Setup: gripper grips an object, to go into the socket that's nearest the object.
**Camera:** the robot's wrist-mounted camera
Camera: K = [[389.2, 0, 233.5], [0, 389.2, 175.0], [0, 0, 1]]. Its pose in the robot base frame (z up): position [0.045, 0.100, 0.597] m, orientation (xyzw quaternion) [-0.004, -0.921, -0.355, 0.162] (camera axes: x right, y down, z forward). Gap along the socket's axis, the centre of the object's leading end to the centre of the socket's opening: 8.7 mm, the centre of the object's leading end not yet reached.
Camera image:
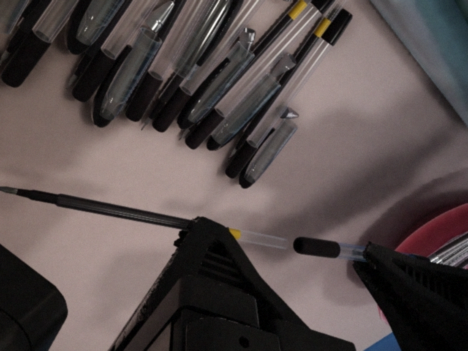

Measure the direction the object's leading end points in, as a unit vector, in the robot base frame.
[-0.90, 0.44, 0.02]
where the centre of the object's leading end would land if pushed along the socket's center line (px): (297,246)
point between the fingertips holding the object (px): (209,225)
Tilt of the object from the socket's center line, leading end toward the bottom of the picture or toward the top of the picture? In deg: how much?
1.1° down
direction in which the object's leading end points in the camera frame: [0.81, 0.24, 0.54]
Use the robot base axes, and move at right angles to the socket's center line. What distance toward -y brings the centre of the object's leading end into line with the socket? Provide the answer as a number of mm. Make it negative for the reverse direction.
1
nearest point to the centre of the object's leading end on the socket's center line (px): (285,242)
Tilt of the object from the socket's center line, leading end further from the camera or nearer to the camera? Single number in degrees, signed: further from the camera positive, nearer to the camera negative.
3.0
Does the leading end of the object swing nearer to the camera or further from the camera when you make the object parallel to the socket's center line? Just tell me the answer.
nearer
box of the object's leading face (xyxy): [281, 238, 288, 249]
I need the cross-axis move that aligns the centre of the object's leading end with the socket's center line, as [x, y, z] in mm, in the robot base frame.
[-0.3, -0.6, -0.3]
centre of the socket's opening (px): (298,244)
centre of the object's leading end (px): (285,244)
